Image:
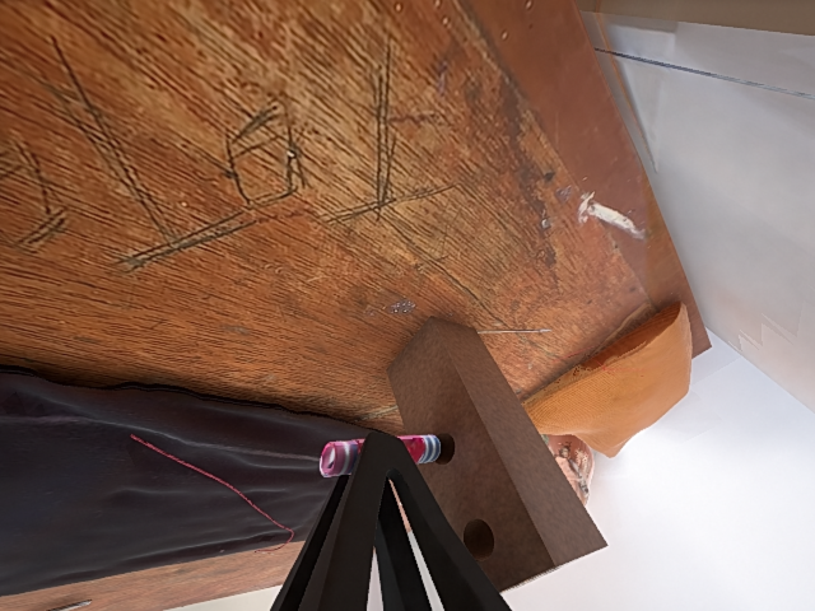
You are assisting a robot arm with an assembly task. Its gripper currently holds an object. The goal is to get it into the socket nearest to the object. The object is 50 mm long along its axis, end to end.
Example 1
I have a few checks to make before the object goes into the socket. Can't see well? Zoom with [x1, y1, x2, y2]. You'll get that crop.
[290, 380, 480, 570]
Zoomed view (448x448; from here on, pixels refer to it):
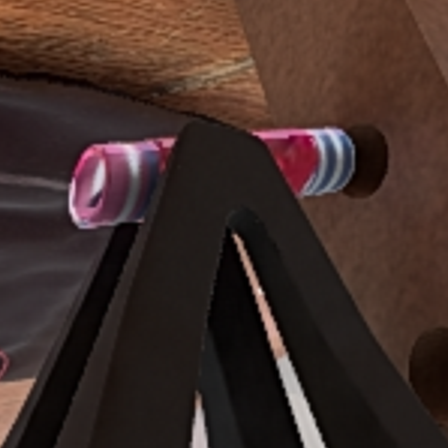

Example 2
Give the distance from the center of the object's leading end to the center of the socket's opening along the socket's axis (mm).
3.3 mm

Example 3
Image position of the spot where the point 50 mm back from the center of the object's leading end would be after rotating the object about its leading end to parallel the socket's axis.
(83, 162)

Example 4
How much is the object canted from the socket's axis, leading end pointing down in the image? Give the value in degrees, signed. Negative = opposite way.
-4

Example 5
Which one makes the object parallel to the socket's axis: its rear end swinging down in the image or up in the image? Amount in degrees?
Up, 4 degrees

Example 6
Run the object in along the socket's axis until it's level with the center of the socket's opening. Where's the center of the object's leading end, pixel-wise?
(346, 158)

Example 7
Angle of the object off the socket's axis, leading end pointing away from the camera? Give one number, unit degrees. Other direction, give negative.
2

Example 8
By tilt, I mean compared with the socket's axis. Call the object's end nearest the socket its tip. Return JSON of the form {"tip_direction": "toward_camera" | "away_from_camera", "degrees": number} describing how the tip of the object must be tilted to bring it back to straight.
{"tip_direction": "toward_camera", "degrees": 2}

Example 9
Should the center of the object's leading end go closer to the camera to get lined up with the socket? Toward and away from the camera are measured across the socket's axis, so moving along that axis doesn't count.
Yes

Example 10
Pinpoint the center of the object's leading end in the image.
(333, 158)

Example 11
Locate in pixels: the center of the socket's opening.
(360, 160)

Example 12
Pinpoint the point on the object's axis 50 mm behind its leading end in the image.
(86, 186)
